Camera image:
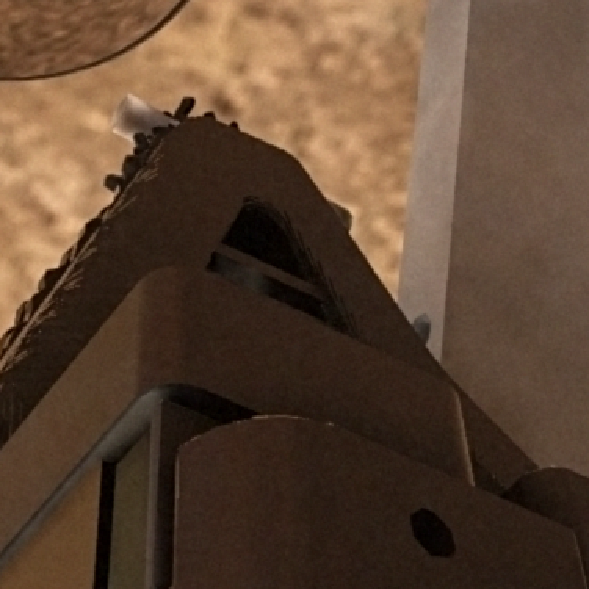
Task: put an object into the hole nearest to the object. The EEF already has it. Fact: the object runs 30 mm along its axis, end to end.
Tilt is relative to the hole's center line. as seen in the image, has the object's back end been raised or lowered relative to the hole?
it's been raised.
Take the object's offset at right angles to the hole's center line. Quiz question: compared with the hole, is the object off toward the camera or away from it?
Toward it
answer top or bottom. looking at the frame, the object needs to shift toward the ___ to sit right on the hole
bottom
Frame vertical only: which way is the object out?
Toward the top
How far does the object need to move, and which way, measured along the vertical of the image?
8 mm toward the bottom
